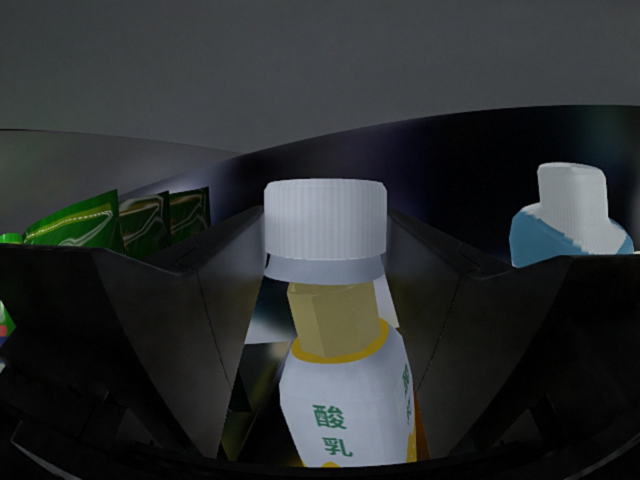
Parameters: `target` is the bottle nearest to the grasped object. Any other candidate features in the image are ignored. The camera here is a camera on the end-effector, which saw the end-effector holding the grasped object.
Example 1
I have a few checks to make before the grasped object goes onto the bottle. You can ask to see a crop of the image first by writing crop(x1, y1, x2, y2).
crop(180, 150, 440, 410)
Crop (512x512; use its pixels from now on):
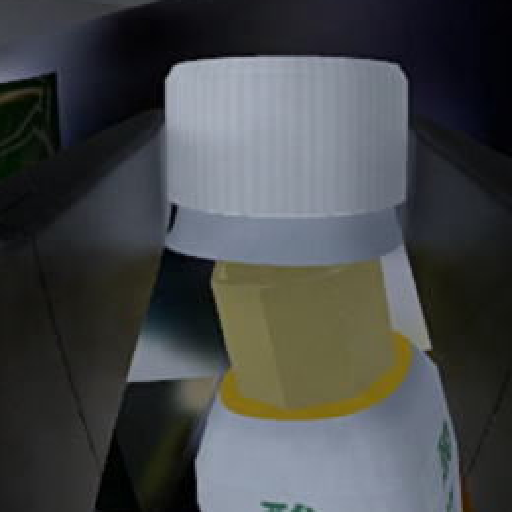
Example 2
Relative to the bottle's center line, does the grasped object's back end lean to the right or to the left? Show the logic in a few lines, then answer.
Lower end at (286,236)
20 mm back along its center line: (286,108)
If it were straight, that would be at (260,110)
The difference has a component of 26.2 px to the right
At about 6.56 px/mm, that's 26.2 / 6.56 = 4.0 mm
Its back end leans asin(4.0 / 20) = 12° that way, so its lower end points to the left
Final answer: Right
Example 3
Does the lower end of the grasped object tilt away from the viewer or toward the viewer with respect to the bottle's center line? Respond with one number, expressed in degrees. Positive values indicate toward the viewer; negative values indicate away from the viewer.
4
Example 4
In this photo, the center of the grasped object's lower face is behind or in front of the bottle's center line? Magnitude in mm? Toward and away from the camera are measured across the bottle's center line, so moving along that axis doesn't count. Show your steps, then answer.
Lower end at (286,236), bottle at (293,254)
Gap along the axis ≈ 6.7 mm
Pushed straight on, it lands at (294,275)
Its miss has a component of 21.6 px toward the viewer
Scale that way ≈ 1.85 px/mm
Offset = 21.6 / 1.85 = 11.7 mm
Final answer: In front, 11.7 mm
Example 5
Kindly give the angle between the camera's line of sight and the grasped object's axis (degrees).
78 deg
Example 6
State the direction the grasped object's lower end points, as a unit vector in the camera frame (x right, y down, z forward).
[0.00, 0.99, 0.11]
